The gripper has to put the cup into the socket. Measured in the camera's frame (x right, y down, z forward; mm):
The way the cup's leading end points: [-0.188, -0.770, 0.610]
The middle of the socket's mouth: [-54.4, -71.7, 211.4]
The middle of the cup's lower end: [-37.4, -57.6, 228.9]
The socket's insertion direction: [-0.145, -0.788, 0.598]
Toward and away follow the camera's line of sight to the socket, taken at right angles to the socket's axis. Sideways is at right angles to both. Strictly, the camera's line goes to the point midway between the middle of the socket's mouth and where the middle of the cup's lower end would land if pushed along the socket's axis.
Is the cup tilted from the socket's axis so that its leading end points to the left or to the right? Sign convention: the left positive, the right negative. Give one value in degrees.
2
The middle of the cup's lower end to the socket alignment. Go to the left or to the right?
left
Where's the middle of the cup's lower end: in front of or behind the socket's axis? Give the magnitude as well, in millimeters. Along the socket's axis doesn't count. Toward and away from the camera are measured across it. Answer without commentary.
behind, 20 mm
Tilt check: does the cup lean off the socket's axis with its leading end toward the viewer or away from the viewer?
away
